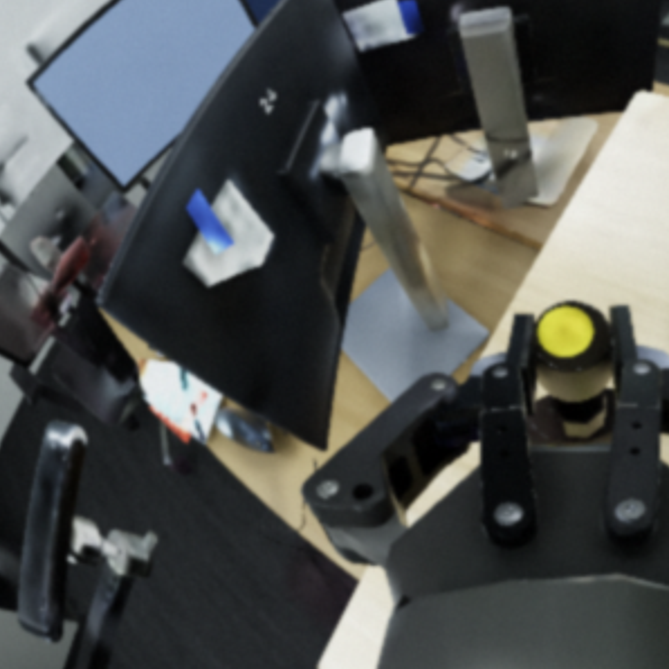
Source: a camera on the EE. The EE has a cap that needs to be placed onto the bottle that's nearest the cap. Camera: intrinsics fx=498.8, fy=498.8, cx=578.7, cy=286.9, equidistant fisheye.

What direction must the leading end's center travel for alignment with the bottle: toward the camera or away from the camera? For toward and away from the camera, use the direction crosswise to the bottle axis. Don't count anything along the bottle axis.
Toward

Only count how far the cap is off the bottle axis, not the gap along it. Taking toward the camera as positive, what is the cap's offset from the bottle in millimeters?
-3.2 mm
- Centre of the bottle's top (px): [577, 397]
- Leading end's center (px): [574, 363]
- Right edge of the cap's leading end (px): [614, 358]
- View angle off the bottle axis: 19.5°
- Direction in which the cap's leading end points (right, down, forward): [0.03, 0.52, 0.85]
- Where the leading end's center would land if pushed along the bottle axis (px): [577, 391]
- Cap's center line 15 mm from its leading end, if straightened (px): [572, 347]
